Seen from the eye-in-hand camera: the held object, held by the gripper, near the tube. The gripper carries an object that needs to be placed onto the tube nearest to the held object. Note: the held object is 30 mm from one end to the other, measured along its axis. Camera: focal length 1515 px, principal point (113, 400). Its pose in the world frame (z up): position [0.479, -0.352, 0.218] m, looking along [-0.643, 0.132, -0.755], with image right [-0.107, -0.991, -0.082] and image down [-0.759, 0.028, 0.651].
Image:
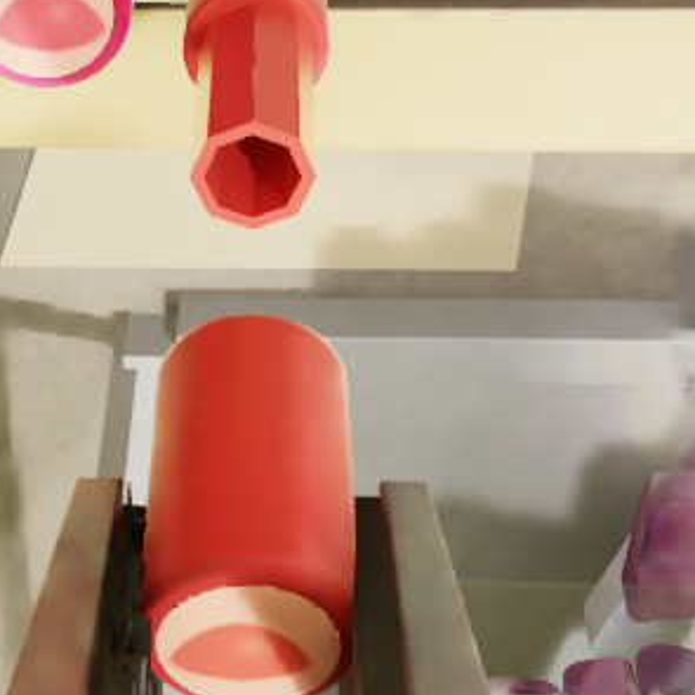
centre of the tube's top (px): (252, 177)
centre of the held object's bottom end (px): (251, 385)
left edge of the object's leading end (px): (156, 383)
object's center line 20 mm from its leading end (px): (249, 548)
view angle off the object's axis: 41 deg
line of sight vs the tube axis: 32 deg
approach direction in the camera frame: [0.08, -0.65, 0.75]
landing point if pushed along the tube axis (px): (255, 206)

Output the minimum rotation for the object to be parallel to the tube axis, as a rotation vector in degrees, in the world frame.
[0, 1, 0]

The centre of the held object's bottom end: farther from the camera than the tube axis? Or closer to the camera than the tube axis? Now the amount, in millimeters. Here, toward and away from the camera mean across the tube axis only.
3.5 mm farther

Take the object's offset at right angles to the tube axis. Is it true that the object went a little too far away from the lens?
Yes

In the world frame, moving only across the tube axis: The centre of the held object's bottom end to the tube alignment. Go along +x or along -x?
+x

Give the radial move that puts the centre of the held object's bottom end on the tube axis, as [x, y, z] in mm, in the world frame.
[3.5, 0.1, 0.0]

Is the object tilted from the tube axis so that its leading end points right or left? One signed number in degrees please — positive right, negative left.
0

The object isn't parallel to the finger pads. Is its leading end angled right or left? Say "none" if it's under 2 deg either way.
none
